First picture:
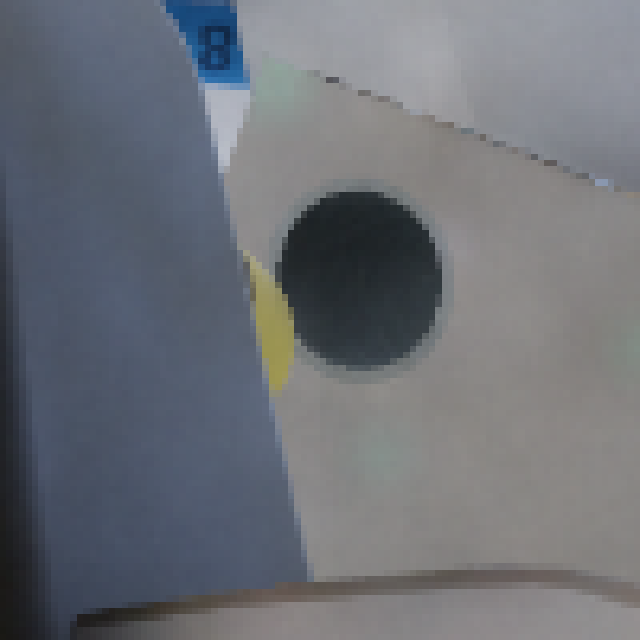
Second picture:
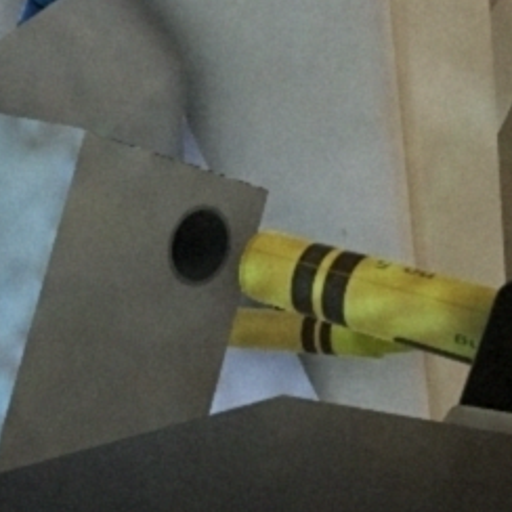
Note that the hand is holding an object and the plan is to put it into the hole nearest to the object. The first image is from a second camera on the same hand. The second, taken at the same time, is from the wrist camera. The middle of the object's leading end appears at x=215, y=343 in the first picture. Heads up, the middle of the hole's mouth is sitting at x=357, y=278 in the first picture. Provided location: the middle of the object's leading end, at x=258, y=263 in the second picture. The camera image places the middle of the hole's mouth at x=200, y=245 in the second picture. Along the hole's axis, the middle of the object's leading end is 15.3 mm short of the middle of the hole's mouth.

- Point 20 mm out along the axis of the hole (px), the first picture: x=205, y=242
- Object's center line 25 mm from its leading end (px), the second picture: x=459, y=320
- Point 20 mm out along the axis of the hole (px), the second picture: x=312, y=277
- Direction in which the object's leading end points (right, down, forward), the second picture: [-0.80, -0.18, 0.57]
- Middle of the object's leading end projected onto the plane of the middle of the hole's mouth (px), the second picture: x=174, y=240
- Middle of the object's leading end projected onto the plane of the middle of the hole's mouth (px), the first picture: x=332, y=359
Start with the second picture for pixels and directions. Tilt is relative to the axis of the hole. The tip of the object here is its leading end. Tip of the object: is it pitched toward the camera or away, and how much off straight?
Toward, 13°
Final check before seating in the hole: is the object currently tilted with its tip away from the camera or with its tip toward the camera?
It is tilted with its tip 13° toward the camera.
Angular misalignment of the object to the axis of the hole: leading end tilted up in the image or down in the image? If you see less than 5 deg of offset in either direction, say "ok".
ok
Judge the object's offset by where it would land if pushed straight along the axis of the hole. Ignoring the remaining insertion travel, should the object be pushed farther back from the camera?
Yes.
